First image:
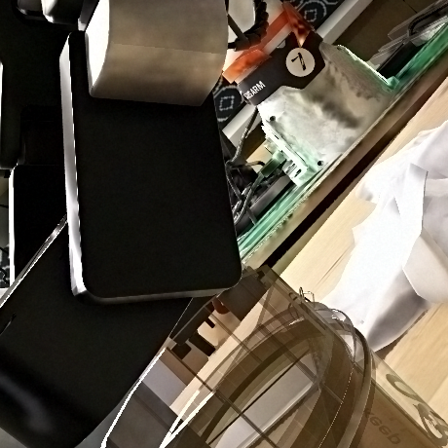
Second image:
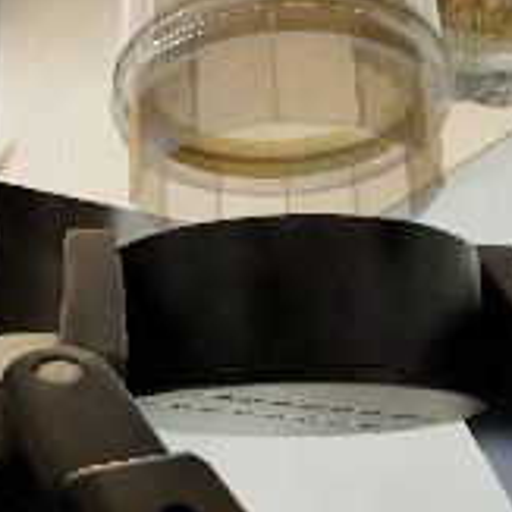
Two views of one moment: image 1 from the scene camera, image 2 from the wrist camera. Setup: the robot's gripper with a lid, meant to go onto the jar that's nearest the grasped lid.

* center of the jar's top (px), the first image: [185, 362]
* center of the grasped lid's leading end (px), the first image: [137, 314]
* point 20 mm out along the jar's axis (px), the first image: [100, 279]
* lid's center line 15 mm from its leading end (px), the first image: [67, 261]
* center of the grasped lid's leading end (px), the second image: [284, 267]
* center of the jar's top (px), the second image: [283, 193]
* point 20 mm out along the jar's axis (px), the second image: [290, 329]
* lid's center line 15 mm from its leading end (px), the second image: [290, 378]
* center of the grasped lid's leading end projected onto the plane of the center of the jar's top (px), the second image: [281, 192]
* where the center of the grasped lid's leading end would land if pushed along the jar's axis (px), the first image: [185, 361]

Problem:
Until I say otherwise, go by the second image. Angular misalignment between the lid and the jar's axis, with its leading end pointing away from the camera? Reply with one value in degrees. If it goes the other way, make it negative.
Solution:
-8

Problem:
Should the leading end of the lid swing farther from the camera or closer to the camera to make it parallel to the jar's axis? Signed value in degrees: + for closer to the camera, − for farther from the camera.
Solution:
-8

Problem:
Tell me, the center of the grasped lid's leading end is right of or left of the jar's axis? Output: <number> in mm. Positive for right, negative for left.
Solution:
-0.3
